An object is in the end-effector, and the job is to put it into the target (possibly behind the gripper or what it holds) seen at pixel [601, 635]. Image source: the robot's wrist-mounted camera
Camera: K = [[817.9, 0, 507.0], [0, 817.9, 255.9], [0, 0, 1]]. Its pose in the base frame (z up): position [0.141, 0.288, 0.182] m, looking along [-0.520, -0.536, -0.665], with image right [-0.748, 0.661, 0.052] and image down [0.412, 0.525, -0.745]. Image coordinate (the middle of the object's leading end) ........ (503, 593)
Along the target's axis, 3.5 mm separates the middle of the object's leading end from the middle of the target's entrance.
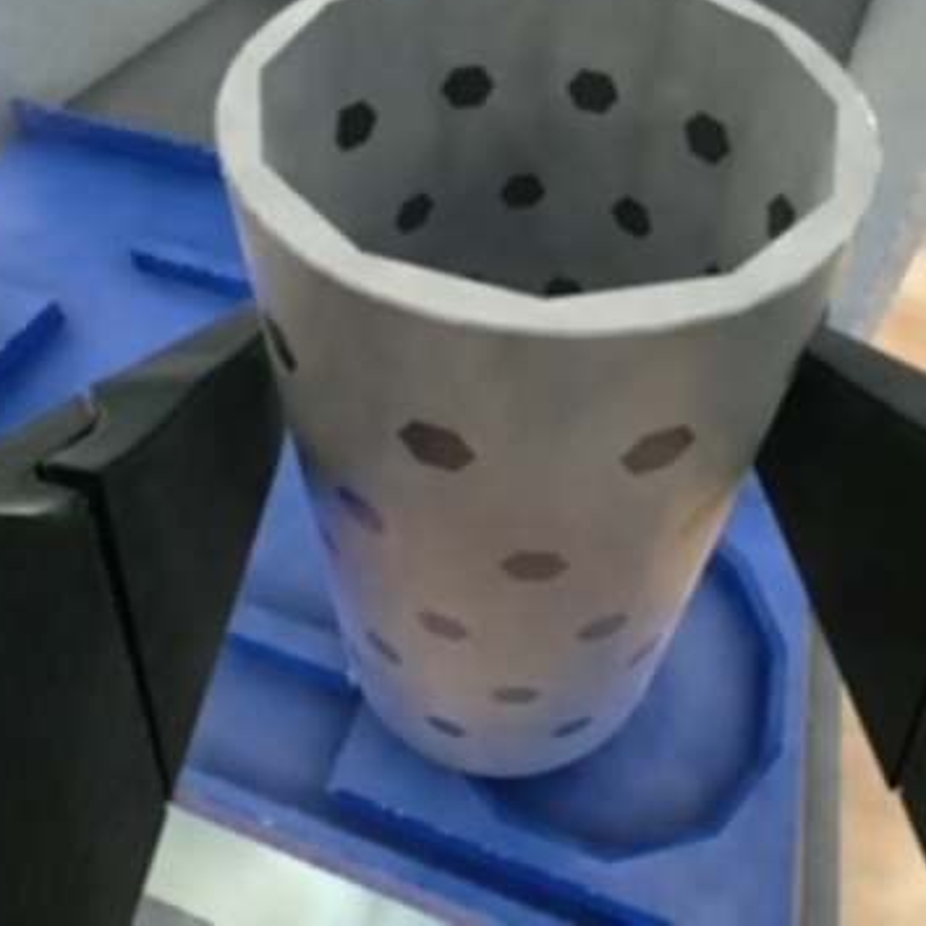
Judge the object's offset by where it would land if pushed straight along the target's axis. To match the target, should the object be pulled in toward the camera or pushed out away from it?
Pulled in
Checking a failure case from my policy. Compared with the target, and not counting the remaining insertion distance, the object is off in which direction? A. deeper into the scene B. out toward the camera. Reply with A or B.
A
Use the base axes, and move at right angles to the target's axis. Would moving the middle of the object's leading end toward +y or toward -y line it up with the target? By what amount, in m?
+y, 0.0161 m
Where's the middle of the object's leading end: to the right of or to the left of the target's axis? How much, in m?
Left, 0.0187 m
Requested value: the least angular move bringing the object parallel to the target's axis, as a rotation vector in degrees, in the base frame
[2, -2, 0]
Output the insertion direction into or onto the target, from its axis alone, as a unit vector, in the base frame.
[0.00, 0.00, -1.00]
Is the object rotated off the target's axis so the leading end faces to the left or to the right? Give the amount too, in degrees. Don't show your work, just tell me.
0°
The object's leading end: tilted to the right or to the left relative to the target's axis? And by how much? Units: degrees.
0°
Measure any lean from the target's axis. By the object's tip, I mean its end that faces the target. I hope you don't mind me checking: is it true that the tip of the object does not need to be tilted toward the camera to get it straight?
No
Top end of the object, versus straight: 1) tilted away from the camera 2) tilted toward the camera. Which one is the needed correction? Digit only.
1
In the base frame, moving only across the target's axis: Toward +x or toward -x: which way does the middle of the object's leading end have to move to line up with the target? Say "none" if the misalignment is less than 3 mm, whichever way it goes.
-x
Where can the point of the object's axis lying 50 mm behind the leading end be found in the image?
(516, 442)
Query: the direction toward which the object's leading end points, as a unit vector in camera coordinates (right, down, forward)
[-0.04, 0.71, 0.70]
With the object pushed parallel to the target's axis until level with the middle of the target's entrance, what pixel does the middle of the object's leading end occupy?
(502, 602)
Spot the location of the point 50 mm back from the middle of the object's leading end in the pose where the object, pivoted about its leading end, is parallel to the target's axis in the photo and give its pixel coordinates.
(520, 427)
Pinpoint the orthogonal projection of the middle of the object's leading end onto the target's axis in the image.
(603, 627)
